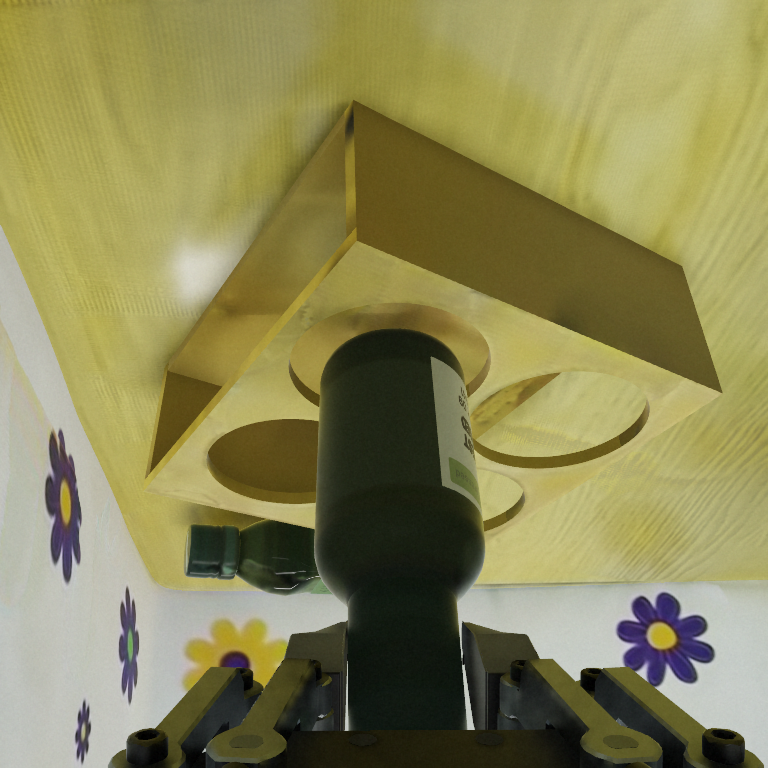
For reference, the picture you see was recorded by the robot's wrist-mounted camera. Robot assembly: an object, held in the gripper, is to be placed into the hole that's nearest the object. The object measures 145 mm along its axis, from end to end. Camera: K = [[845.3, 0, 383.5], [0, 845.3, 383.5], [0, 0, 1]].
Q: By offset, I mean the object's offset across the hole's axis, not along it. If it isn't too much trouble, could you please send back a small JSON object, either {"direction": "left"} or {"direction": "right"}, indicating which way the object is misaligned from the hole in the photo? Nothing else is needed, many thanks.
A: {"direction": "right"}
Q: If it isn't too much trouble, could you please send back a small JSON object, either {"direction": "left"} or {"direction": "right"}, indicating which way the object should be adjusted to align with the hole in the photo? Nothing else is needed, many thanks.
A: {"direction": "left"}
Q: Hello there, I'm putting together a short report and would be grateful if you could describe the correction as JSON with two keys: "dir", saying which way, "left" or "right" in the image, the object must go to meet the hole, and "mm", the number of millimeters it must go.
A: {"dir": "left", "mm": 0.6}
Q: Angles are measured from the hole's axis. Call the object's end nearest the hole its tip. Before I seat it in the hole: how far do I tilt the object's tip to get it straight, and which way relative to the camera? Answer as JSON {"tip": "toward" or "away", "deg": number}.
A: {"tip": "toward", "deg": 9}
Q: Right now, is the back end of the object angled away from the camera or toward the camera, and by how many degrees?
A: Toward the camera, 9 degrees
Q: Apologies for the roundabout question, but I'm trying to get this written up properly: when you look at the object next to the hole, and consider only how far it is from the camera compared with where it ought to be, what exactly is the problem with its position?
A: It's too close to the camera
